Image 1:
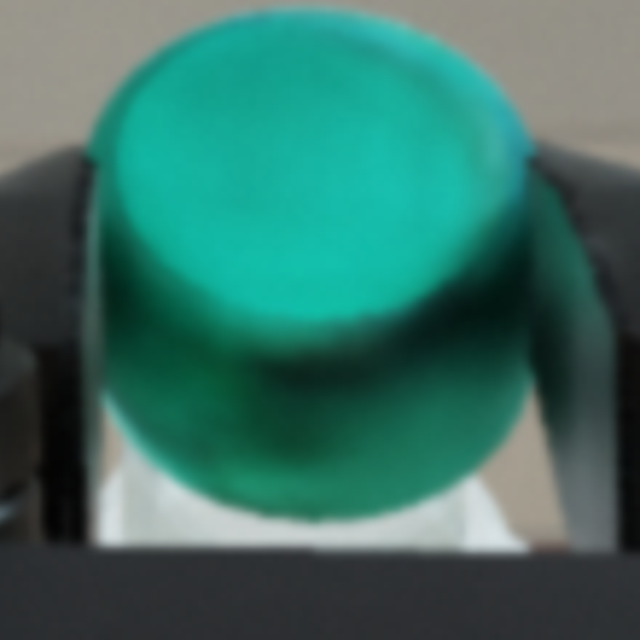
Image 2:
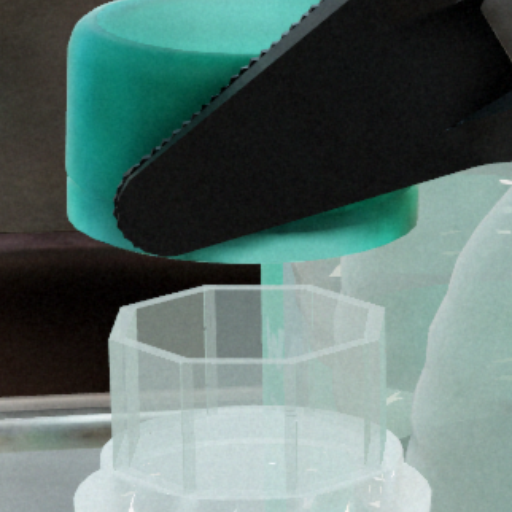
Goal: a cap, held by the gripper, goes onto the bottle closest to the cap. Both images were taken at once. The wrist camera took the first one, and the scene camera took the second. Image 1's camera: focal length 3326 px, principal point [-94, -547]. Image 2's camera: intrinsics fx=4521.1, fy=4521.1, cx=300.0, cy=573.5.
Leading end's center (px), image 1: [309, 335]
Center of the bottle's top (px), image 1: [296, 427]
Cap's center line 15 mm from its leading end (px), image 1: [311, 188]
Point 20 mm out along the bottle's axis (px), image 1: [297, 230]
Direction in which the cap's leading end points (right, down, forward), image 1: [0.07, 0.80, 0.59]
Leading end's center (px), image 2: [242, 218]
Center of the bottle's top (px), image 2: [248, 322]
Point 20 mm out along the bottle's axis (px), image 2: [243, 101]
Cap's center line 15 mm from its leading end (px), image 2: [244, 50]
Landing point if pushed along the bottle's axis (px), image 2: [245, 319]
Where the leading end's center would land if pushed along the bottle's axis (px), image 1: [308, 424]
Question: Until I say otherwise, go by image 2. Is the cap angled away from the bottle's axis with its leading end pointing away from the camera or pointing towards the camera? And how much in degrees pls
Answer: Towards, 0.1°
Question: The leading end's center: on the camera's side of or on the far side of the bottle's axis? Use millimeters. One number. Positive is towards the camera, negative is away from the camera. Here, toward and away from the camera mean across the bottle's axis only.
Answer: -1
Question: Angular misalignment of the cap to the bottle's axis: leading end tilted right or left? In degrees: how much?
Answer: Left, 2.1°
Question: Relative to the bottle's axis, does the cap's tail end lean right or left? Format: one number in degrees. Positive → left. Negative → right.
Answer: -2.1
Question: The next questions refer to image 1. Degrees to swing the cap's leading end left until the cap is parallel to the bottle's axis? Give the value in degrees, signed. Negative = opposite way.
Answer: -0.1
